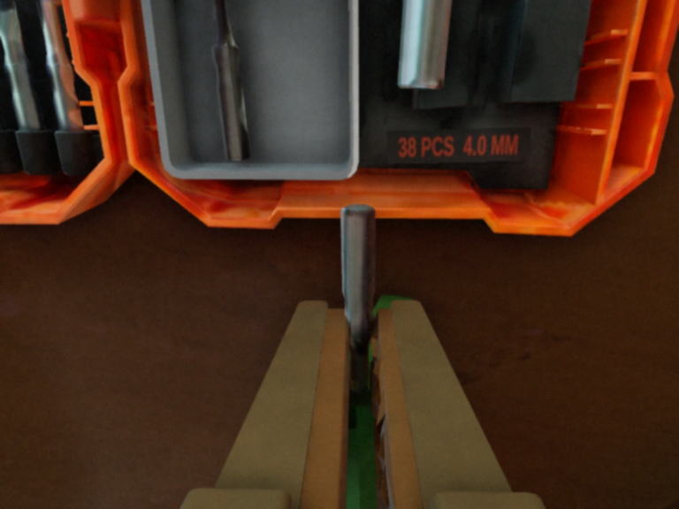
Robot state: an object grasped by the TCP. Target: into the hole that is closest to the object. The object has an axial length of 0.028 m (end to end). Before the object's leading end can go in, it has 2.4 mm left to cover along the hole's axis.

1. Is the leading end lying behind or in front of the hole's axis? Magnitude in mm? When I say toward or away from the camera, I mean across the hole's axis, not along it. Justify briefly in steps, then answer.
Leading end at [359, 389], hole at [345, 416]
Gap along the axis ≈ 2.4 mm
Pushed straight in, it lands at [360, 402]
Its miss has a component of 13.1 px away from the viewer
Scale that way ≈ 4.56 px/mm
Offset = 13.1 / 4.56 = 2.9 mm
So: Behind, 2.9 mm
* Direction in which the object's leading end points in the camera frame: [0.02, 0.94, 0.33]
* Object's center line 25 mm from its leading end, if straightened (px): [356, 229]
